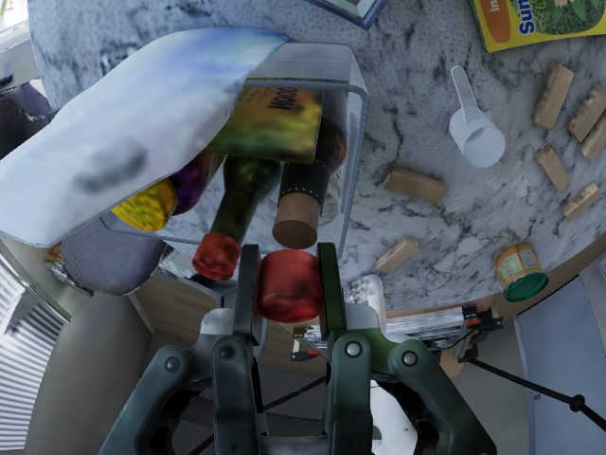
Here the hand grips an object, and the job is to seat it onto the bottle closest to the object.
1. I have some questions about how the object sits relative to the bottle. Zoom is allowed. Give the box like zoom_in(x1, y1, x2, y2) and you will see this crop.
zoom_in(220, 190, 370, 340)
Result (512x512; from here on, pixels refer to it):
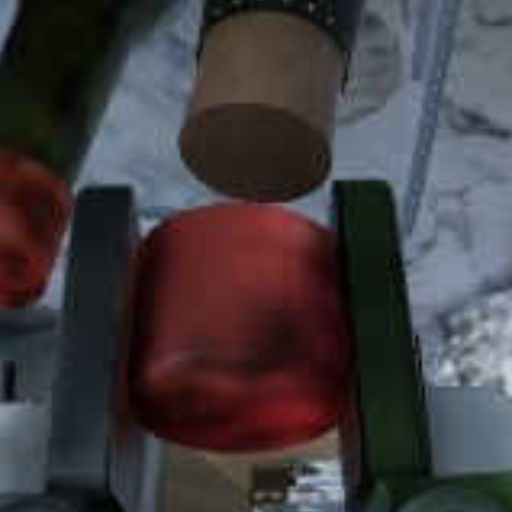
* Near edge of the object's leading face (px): [250, 200]
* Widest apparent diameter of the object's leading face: 207 px
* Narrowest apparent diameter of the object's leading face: 120 px
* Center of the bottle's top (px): [254, 156]
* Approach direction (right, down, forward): [0.12, -0.74, 0.67]
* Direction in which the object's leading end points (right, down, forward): [-0.04, -0.73, 0.69]
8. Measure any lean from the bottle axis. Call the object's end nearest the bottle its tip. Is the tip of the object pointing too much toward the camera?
No
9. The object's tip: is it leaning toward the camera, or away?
away
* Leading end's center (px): [238, 265]
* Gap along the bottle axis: 17.6 mm
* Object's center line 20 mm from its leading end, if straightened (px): [211, 411]
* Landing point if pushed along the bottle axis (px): [258, 157]
